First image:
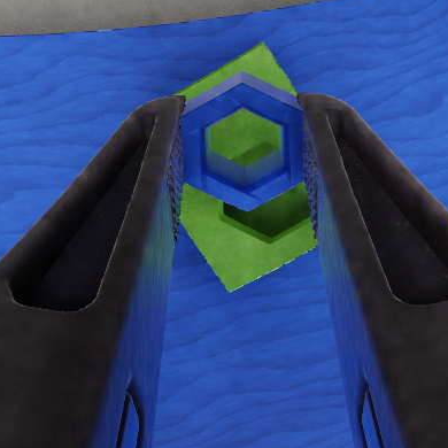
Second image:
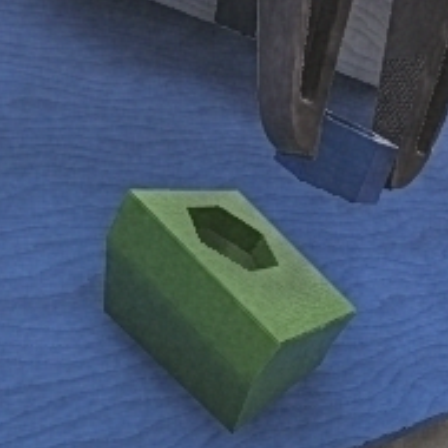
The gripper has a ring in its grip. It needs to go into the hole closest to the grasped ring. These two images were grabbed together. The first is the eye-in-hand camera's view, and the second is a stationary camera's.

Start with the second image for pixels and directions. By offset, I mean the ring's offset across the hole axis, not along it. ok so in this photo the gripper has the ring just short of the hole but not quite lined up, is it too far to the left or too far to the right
too far to the right

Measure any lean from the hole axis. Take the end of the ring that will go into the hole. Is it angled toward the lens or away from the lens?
Toward the lens

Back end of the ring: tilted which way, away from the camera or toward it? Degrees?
Away from the camera, 8°

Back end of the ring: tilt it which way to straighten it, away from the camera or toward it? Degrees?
Toward the camera, 8°

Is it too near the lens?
Yes

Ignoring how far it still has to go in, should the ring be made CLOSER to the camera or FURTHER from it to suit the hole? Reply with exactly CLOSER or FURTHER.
FURTHER

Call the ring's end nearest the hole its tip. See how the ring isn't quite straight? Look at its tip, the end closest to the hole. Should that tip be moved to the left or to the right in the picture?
Left

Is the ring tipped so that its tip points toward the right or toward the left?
Its tip points toward the right.

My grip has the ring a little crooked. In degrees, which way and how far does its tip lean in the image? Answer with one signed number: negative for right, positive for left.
-13°
